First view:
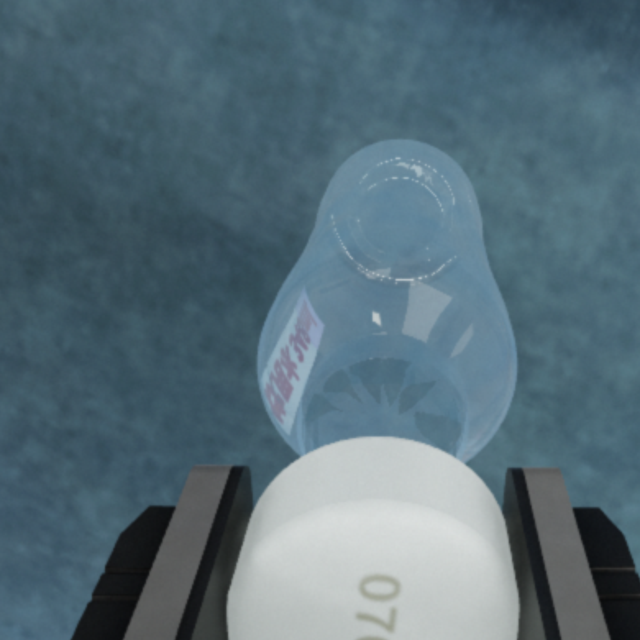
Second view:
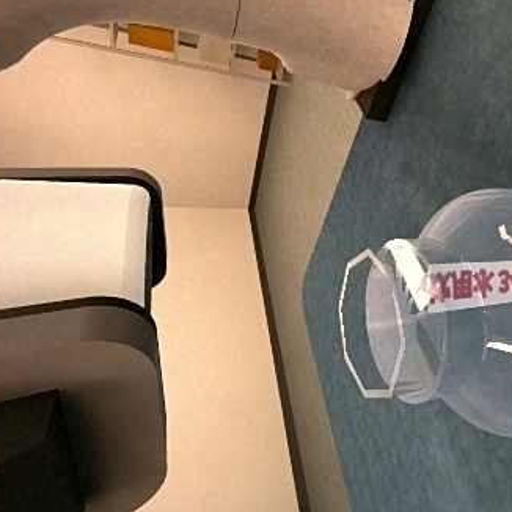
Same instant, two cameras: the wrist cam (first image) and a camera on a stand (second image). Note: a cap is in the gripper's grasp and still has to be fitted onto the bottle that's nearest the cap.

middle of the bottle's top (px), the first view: [381, 451]
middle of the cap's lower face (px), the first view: [378, 542]
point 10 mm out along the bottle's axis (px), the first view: [378, 482]
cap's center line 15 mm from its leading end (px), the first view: [374, 624]
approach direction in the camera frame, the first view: [-0.03, -0.34, 0.94]
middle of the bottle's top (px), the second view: [366, 322]
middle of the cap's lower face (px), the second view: [148, 310]
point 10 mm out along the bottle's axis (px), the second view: [319, 329]
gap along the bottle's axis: 37 mm
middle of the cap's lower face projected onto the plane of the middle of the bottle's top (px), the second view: [377, 289]
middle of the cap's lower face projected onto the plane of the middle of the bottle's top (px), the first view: [388, 410]

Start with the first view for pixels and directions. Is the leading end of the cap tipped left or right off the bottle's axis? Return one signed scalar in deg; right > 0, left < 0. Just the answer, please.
-0.9

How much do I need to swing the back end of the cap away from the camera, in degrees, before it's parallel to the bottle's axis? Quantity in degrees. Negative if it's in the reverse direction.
-0.4

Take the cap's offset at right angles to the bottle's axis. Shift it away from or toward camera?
Away

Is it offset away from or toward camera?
Toward

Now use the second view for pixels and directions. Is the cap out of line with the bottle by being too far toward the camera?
Yes

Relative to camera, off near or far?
Near
